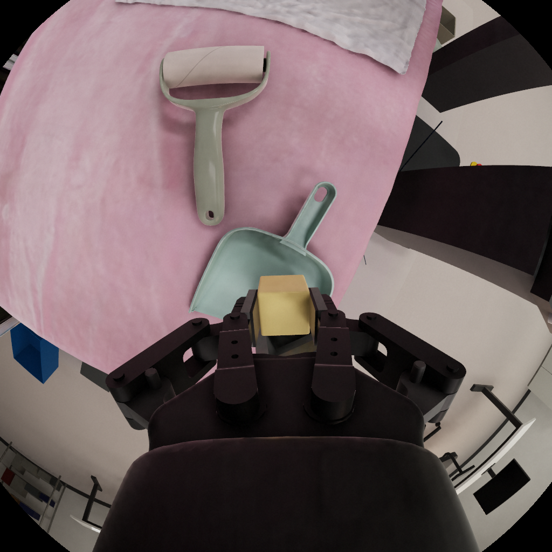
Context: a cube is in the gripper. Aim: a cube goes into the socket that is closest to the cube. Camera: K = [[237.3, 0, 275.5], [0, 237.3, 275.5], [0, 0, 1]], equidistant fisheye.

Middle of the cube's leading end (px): (284, 323)
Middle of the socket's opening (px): (288, 335)
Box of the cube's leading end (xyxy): [261, 312, 309, 337]
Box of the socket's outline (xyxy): [265, 315, 315, 359]
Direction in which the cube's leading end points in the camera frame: [0.05, 0.95, 0.32]
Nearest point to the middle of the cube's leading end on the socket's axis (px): (281, 324)
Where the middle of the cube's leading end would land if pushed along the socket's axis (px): (291, 335)
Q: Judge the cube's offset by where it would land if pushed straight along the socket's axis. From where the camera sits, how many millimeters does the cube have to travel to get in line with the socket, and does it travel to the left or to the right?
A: 2.1 mm, to the left
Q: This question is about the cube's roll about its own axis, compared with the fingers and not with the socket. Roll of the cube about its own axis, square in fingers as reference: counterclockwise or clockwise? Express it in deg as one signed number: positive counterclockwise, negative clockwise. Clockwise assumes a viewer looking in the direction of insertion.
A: 1
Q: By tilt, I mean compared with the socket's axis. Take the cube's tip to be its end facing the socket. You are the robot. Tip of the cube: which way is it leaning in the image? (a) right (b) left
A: b
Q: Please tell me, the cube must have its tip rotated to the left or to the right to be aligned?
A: To the right.
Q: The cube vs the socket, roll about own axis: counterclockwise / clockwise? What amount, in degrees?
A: Clockwise, 7 deg
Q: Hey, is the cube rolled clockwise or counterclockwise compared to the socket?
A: Clockwise
